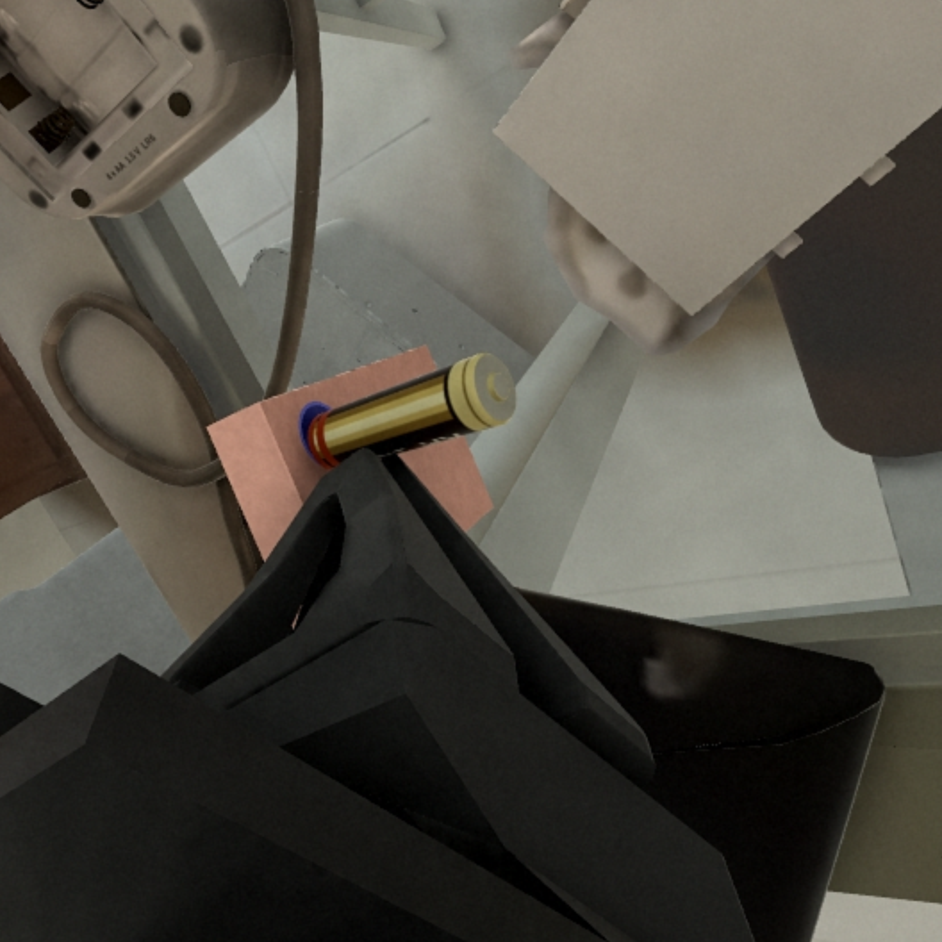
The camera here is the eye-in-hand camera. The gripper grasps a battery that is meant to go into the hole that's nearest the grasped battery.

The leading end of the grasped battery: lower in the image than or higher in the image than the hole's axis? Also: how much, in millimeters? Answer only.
2.2 mm lower
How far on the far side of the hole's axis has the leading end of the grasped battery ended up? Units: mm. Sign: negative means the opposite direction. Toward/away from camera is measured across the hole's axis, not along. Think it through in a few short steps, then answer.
Leading end at (328, 442), hole at (323, 434)
Gap along the axis ≈ 3.2 mm
Pushed straight in, it lands at (319, 446)
Its miss has a component of 8.5 px to the near side
Scale that way ≈ 2.62 px/mm
Offset = 8.5 / 2.62 = 3.2 mm
Answer: -3.2
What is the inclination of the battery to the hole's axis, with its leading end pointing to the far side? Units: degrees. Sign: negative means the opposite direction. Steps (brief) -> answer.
Leading end at (328, 442)
50 mm back along its center line: (501, 385)
If it were straight, that would be at (514, 370)
The difference has a component of 15.3 px to the near side
At about 2.15 px/mm, that's 15.3 / 2.15 = 7.1 mm
Its tail end leans asin(7.1 / 50) = 8° that way, so its leading end points to the far side
Answer: +8
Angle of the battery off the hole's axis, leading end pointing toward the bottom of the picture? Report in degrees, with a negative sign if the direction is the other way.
-2
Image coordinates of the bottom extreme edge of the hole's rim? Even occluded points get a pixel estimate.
(335, 463)
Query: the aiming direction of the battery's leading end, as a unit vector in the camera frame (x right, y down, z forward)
[-0.67, 0.22, 0.71]
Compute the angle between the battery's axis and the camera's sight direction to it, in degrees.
43
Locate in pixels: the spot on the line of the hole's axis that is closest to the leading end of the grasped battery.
(333, 430)
